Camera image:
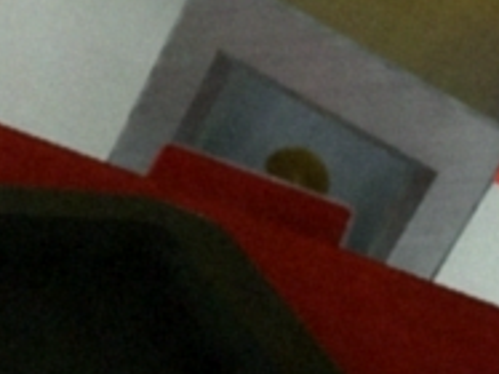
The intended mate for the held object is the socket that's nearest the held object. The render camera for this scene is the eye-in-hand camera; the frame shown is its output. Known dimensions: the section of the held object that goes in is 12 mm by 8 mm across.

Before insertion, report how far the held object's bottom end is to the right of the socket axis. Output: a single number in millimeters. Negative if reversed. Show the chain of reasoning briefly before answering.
Leading end at (260, 201), socket at (288, 183)
Gap along the axis ≈ 1.2 mm
Pushed straight in, it lands at (265, 193)
Its miss has a component of 23.5 px to the left
Scale that way ≈ 15.38 px/mm
Offset = 23.5 / 15.38 = 1.5 mm
Answer: -1.5

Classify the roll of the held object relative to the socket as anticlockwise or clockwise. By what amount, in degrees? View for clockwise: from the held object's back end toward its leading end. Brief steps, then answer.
Across its leading end, its midline runs from (171, 169) to (350, 234)
Matched to the socket, that would run from (177, 154) to (344, 248)
So it's rolled about 11° anticlockwise
Answer: anticlockwise, 11°

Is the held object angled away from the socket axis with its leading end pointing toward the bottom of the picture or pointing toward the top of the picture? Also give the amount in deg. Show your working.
Leading end at (260, 201)
10 mm back along its center line: (213, 275)
If it were straight, that would be at (211, 276)
The difference has a component of 0.9 px toward the top of the picture
At about 15.8 px/mm, that's 0.9 / 15.8 = 0.1 mm
Its back end leans asin(0.1 / 10) = 1° that way, so its leading end points toward the bottom of the picture
Answer: down, 1°

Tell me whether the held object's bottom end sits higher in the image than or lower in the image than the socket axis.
lower

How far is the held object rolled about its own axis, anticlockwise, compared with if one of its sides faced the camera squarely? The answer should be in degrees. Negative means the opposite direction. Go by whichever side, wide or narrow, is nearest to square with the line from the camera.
14

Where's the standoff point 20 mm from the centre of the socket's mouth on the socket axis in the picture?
(187, 343)

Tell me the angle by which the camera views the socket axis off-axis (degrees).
29°

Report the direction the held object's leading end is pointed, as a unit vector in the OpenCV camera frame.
[0.17, -0.30, 0.94]

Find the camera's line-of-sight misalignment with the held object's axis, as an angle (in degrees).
29°

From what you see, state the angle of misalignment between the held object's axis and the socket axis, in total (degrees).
1°
